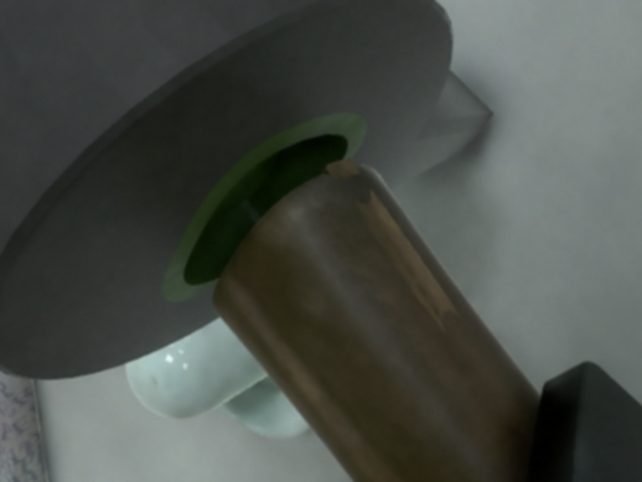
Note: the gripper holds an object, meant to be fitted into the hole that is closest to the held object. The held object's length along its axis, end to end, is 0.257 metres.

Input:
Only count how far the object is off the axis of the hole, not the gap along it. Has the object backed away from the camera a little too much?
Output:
No
